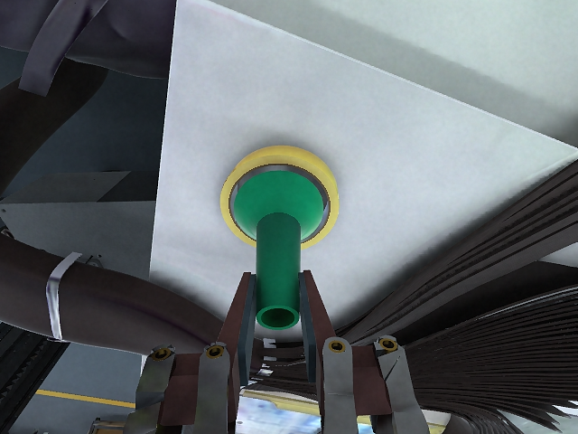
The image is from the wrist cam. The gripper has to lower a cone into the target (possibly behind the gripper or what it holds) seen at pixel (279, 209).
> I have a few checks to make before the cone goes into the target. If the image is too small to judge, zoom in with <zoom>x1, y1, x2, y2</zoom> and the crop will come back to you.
<zoom>120, 100, 380, 360</zoom>
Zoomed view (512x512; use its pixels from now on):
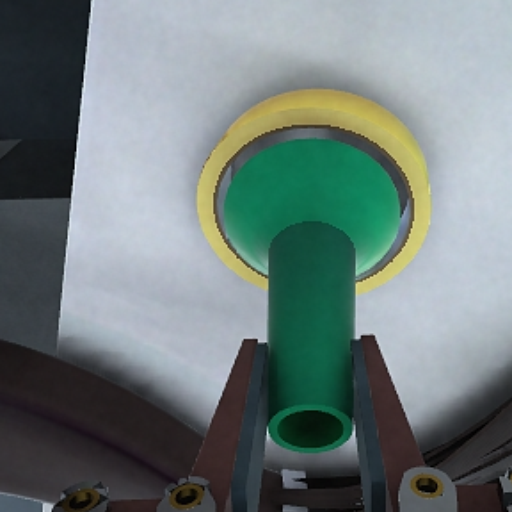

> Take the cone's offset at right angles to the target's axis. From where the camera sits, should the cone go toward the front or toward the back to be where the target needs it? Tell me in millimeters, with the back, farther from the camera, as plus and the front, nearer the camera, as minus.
+4.5 mm

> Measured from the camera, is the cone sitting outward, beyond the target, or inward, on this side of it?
Inward

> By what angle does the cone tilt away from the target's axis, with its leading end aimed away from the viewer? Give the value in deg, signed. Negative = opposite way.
-5

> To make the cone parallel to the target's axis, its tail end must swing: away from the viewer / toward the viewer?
Toward

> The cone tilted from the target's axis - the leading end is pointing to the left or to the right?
Left

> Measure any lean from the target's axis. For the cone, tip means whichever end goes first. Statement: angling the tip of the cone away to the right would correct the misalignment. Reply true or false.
true
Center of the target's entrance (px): [313, 215]
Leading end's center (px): [312, 216]
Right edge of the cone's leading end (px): [399, 220]
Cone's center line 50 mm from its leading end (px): [310, 308]
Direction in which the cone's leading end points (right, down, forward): [-0.02, -0.62, 0.79]
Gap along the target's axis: 7.7 mm
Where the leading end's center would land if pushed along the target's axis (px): [313, 206]
